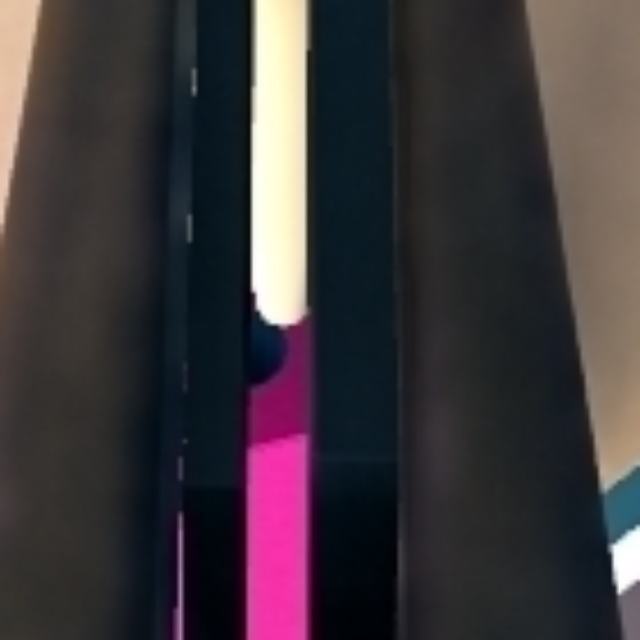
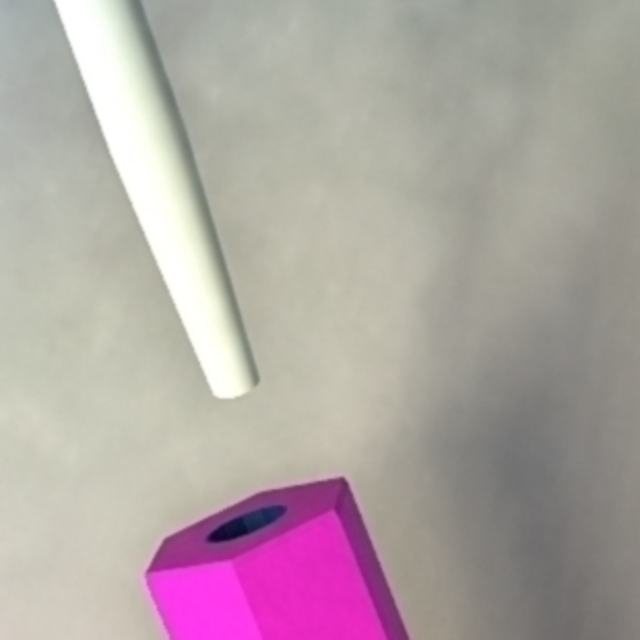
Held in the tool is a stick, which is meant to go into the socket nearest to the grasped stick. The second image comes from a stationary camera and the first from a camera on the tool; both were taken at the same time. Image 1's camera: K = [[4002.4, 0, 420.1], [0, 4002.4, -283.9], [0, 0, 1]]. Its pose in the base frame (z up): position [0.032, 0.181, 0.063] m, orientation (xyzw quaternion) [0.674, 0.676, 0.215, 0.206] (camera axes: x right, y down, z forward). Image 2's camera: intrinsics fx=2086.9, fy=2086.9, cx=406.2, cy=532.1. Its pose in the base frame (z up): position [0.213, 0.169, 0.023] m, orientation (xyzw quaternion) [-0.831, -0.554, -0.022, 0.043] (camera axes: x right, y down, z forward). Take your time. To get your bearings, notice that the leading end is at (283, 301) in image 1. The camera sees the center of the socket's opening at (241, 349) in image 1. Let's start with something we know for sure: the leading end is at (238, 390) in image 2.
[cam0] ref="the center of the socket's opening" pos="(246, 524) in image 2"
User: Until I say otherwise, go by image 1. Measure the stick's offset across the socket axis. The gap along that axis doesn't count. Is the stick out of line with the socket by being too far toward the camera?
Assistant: Yes
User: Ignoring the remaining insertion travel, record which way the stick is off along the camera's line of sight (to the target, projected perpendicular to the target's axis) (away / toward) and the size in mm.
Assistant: Toward, 2.2 mm
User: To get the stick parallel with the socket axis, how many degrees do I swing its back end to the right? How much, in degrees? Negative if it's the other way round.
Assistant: 0
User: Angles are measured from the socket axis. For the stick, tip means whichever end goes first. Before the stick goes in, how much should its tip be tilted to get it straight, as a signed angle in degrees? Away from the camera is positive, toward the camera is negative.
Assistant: -15°
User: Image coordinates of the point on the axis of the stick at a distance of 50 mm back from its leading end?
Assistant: (284, 18)
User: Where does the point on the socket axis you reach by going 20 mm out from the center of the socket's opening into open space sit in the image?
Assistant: (232, 174)
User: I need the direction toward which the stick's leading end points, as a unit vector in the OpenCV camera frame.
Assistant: [-0.03, 0.41, 0.91]
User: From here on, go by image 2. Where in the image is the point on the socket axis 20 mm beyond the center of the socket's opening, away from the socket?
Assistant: (134, 250)
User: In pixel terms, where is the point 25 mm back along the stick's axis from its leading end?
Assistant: (111, 36)
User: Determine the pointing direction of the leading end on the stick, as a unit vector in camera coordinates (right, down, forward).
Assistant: [0.27, 0.82, 0.50]
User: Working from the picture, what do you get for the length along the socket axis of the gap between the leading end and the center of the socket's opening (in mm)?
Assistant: 9.1 mm
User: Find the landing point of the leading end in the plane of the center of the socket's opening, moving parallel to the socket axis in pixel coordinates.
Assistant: (288, 514)
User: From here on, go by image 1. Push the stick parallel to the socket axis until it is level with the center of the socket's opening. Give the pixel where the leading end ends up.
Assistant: (286, 378)
